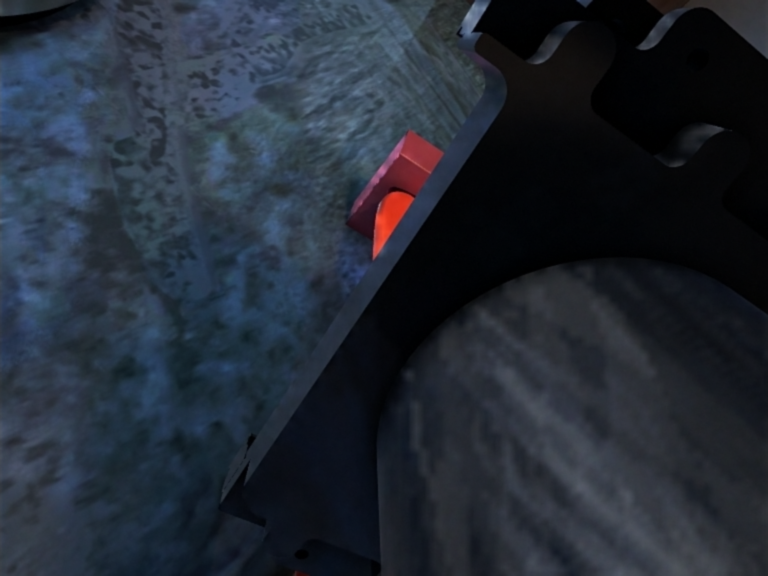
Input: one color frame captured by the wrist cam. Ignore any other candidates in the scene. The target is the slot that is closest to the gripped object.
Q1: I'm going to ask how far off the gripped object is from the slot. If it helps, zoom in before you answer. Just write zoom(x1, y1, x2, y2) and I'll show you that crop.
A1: zoom(360, 150, 460, 250)
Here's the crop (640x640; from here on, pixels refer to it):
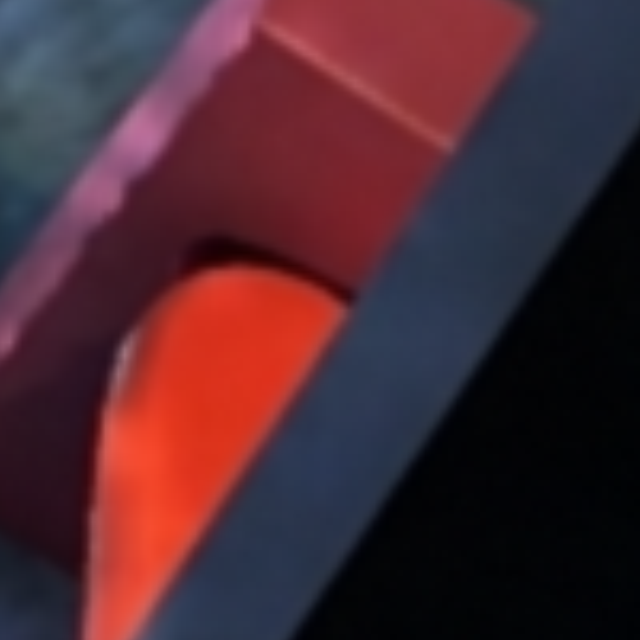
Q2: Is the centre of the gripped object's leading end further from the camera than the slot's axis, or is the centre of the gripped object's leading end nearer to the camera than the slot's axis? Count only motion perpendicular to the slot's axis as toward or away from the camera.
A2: nearer
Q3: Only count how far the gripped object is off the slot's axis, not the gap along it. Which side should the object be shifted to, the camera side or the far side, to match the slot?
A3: The far side, 2 mm.
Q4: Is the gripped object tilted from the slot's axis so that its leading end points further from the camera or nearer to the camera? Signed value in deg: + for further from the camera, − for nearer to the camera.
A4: 2
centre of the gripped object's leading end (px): (300, 313)
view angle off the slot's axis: 40°
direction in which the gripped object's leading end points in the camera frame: [0.14, -0.73, 0.67]
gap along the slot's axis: 1 mm
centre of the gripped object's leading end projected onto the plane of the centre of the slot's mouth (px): (304, 302)
